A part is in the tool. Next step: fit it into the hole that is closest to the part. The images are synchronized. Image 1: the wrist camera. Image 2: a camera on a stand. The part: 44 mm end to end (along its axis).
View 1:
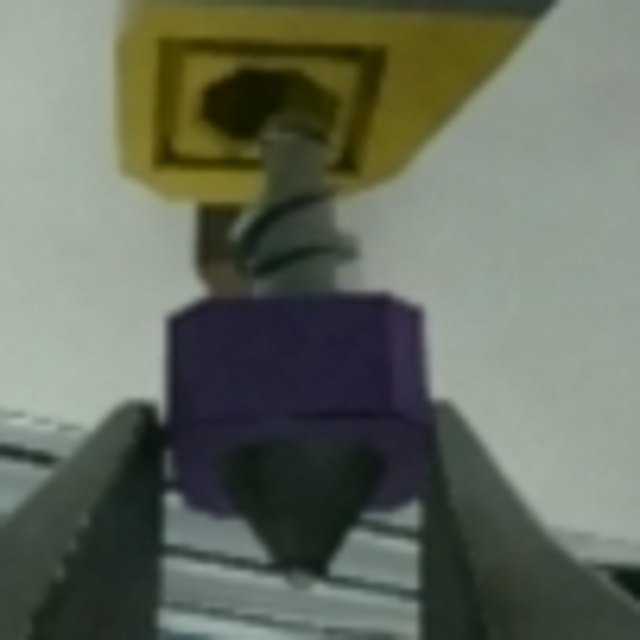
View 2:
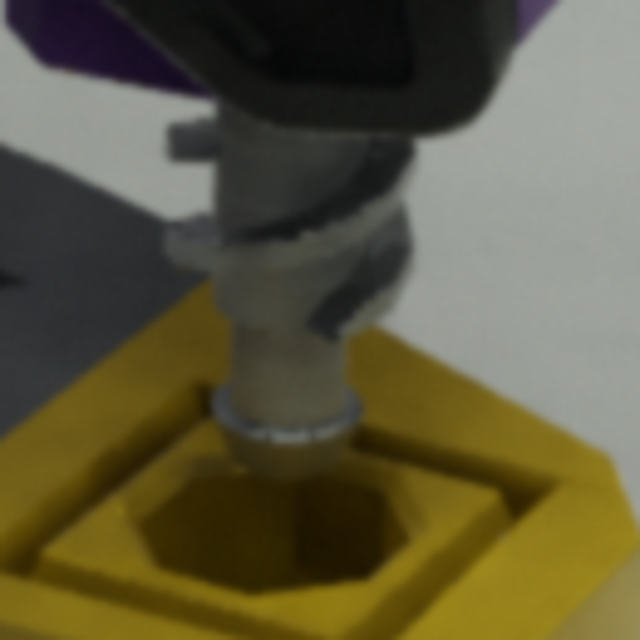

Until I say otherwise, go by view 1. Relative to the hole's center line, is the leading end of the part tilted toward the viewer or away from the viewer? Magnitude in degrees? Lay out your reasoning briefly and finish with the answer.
If it were straight, the part would be seen about 54° from end-on
It's seen about 56° from end-on
Its rear end leans 56 - 54 = 2° away from the viewer, so its leading end points toward the viewer
Final answer: Toward, 2°
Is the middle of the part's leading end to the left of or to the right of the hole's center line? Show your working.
Leading end at (293, 124), hole at (264, 112)
Gap along the axis ≈ 1.8 mm
Pushed straight in, it lands at (293, 108)
Its miss has a component of 29.1 px to the right
Scale that way ≈ 10.87 px/mm
Offset = 29.1 / 10.87 = 2.7 mm
Final answer: Right
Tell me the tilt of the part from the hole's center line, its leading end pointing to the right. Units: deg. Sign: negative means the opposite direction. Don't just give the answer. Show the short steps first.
Leading end at (293, 124)
30 mm back along its center line: (299, 425)
If it were straight, that would be at (299, 421)
The difference has a component of 0.0 px to the left
At about 12.15 px/mm, that's 0.0 / 12.15 = 0.0 mm
Its rear end leans asin(0.0 / 30) = 0° that way
Final answer: 0
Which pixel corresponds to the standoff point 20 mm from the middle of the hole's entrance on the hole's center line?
(266, 300)
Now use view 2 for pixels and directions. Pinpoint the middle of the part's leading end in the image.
(286, 456)
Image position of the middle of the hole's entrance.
(274, 518)
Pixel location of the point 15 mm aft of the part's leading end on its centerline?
(291, 173)
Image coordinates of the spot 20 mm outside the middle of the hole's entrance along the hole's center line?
(270, 135)
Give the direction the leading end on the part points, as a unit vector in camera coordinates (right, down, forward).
[-0.12, 0.85, 0.51]
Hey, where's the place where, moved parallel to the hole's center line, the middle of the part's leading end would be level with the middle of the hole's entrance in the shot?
(286, 490)
